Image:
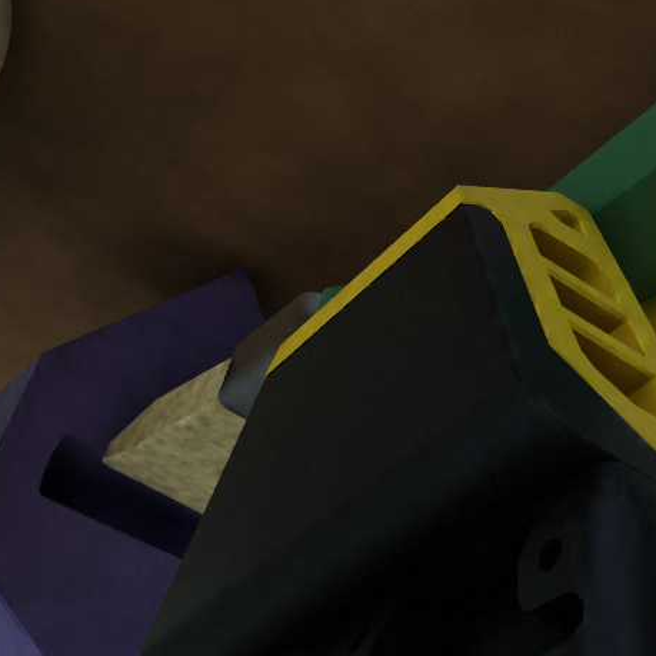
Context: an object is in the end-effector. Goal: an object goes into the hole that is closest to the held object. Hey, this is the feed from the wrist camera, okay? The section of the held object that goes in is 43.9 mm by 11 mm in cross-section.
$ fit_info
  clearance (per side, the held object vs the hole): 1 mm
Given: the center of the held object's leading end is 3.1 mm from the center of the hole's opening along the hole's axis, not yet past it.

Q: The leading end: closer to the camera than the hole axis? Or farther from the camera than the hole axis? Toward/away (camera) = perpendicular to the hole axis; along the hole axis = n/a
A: Farther
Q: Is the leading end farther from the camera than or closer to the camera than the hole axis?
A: Farther
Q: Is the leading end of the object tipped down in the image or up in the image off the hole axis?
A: Down
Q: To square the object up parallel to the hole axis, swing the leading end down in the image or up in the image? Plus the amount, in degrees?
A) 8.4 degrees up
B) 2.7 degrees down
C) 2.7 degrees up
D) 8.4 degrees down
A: C
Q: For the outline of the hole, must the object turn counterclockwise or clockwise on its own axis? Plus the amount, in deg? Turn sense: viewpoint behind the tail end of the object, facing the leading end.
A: Counterclockwise, 1.6 degrees
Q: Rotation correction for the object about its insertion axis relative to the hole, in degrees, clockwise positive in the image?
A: -1.6
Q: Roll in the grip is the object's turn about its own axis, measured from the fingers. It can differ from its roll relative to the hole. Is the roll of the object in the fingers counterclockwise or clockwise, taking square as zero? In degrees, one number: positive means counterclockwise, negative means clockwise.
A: -1.9
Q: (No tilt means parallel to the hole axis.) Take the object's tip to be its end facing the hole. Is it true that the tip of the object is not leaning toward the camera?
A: No
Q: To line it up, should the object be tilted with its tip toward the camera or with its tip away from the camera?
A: Tilt it 2.8° with its tip away from the camera.
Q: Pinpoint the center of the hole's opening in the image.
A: (153, 509)
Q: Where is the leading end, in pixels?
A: (200, 500)
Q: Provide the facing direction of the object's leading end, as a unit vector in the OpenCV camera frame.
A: [-0.57, 0.48, 0.67]
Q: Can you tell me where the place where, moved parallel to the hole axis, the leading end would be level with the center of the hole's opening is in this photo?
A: (194, 503)
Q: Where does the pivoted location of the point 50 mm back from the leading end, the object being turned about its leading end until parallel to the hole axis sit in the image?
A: (323, 437)
